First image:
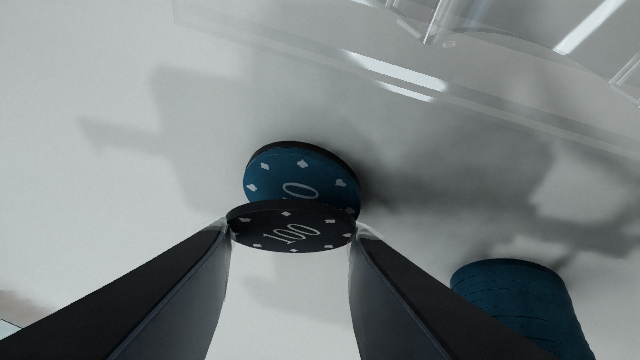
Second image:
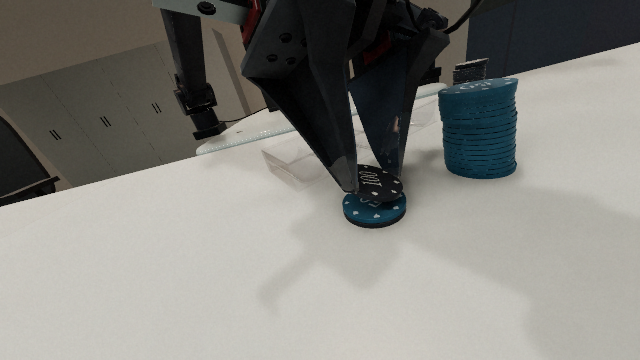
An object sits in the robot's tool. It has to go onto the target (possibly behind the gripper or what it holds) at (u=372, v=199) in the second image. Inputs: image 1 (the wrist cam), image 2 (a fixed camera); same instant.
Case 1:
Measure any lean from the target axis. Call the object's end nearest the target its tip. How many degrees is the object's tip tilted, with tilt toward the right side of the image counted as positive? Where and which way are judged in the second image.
-20°

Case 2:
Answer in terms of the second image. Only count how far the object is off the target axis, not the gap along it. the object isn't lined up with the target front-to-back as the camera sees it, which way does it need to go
forward, toward the camera

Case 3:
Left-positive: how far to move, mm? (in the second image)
-1.0 mm

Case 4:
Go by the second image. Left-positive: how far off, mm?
1.0 mm

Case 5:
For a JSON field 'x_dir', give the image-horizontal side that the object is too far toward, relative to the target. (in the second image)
left
